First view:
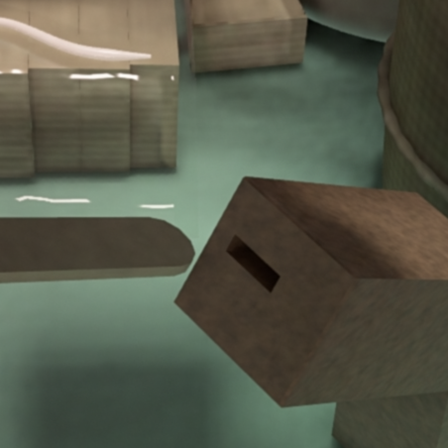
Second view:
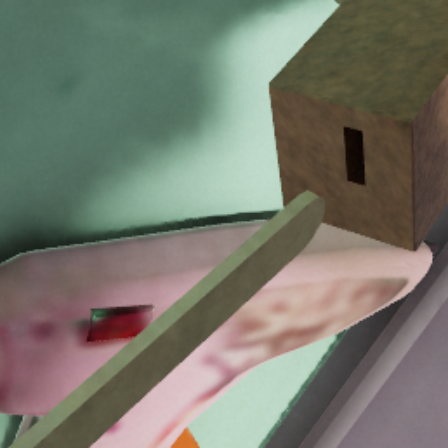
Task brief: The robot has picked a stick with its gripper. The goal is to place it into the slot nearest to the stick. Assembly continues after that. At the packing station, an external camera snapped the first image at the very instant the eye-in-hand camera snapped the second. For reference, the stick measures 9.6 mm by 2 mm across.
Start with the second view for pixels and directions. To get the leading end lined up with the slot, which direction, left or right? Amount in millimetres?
Left, 0.3 mm
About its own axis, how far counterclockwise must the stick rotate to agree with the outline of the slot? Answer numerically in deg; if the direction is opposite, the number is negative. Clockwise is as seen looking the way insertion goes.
10
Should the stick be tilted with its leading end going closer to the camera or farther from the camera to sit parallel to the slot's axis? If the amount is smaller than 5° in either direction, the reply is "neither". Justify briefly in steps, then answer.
If it were straight, the stick would be seen about 51° from end-on
It's seen about 50° from end-on
Its back end leans 51 - 50 = 1° closer to the camera, so its leading end points farther from the camera
So: neither
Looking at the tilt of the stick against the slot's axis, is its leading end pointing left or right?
Right
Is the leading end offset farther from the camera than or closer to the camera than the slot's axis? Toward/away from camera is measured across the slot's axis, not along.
Closer
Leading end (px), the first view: (187, 245)
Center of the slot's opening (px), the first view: (252, 263)
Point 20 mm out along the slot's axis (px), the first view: (160, 261)
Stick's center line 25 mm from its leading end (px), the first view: (39, 249)
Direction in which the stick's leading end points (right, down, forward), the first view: [0.65, -0.05, 0.76]
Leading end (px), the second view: (319, 206)
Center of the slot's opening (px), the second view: (354, 156)
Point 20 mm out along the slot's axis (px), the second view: (289, 241)
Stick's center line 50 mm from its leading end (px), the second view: (67, 432)
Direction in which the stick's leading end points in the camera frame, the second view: [0.65, -0.49, 0.58]
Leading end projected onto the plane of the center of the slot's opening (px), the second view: (363, 149)
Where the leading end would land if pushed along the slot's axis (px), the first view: (249, 248)
